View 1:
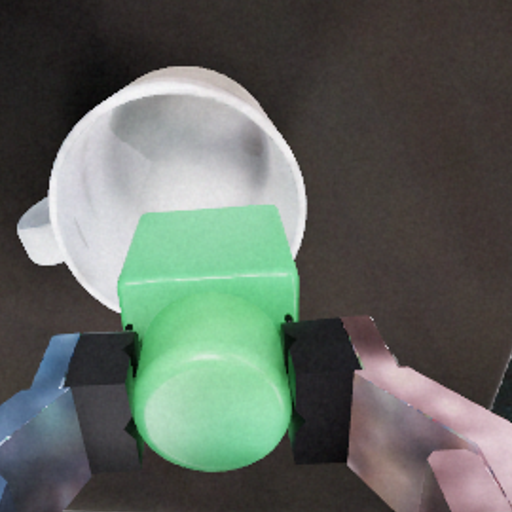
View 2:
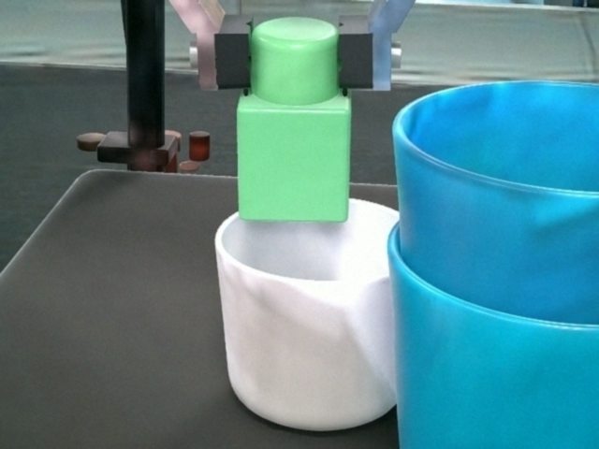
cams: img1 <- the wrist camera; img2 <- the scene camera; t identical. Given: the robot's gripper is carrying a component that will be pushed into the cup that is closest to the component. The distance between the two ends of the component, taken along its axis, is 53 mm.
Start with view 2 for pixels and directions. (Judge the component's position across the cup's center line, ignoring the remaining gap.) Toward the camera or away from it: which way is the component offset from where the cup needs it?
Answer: Away
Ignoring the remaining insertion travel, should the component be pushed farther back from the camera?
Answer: No.
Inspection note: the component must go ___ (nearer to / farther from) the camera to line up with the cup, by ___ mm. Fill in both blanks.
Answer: Nearer to, 9.8 mm
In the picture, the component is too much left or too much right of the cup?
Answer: Too much left
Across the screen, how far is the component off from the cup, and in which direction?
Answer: 8.5 mm to the left
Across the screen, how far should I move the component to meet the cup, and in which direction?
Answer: 8.5 mm to the right
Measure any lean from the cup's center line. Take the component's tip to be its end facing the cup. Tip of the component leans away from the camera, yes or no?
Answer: Yes
